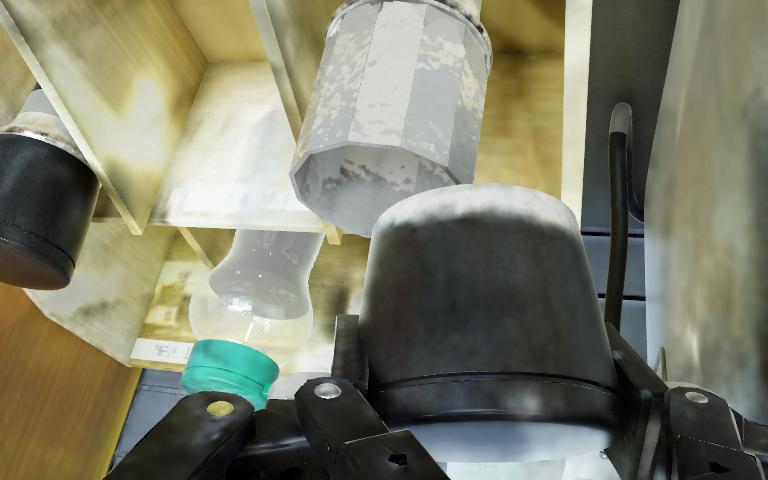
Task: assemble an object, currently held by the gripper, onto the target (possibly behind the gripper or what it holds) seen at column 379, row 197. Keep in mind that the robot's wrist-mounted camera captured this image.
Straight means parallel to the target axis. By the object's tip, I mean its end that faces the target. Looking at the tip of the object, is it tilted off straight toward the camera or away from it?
Toward
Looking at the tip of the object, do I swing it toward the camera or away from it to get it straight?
Away
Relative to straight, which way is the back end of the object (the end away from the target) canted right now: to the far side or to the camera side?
Far side
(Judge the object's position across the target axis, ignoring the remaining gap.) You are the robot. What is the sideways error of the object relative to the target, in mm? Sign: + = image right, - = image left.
+25.2 mm
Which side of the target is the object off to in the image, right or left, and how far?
Right, 25.2 mm
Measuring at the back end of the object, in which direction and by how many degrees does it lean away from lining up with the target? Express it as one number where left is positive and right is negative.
-9°
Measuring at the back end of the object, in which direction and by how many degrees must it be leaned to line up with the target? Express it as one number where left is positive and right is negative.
+9°
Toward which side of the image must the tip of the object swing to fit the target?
Right
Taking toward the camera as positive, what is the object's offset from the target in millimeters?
6.9 mm
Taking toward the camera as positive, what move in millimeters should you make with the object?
-6.9 mm
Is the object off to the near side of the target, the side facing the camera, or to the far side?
near
